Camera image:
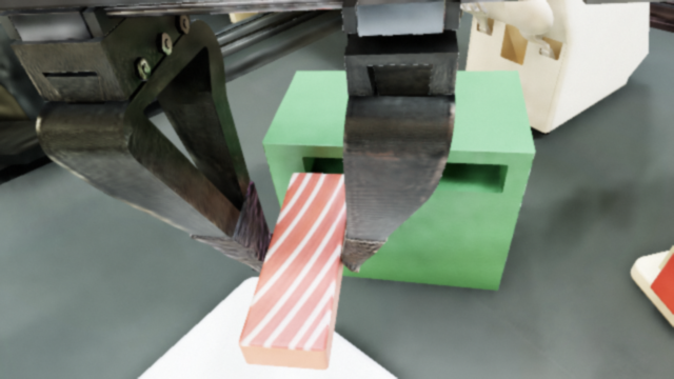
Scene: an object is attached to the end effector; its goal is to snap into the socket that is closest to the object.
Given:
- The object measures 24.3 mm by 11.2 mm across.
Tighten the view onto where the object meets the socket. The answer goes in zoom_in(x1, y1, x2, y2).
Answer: zoom_in(140, 39, 480, 379)
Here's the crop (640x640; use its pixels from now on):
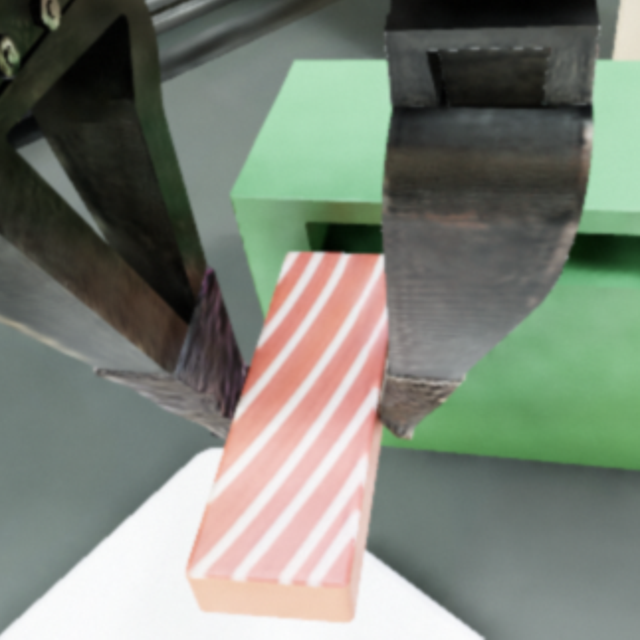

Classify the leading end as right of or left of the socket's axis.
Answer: left

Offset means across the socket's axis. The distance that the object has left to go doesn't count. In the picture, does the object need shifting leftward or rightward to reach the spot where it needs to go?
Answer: It needs shifting rightward.

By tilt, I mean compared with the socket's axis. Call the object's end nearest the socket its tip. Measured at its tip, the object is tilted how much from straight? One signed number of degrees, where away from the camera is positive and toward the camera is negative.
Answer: +4°

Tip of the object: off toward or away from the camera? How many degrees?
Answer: Away, 4°

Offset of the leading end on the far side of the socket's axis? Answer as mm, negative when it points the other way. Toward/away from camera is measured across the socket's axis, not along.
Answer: +5

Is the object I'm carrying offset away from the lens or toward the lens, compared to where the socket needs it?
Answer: It's offset away from the lens.

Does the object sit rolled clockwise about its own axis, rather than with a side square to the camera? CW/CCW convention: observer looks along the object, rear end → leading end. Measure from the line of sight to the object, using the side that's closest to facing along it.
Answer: no

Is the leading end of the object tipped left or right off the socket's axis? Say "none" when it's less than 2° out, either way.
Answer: left

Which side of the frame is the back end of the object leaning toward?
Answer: Right

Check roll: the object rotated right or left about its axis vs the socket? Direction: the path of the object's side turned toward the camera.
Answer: right

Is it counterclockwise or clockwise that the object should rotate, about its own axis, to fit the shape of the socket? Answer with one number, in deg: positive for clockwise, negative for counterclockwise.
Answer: -2
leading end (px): (345, 271)
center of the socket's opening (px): (372, 250)
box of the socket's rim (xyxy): [304, 221, 437, 277]
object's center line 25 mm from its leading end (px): (326, 355)
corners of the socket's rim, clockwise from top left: (304, 221), (434, 226), (437, 277), (314, 271)
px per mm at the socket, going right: 4.7
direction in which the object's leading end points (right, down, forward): [0.12, -0.66, 0.75]
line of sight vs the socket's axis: 44°

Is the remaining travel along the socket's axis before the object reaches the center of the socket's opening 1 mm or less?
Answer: no
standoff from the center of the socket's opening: 4 mm
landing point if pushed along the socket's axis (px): (349, 259)
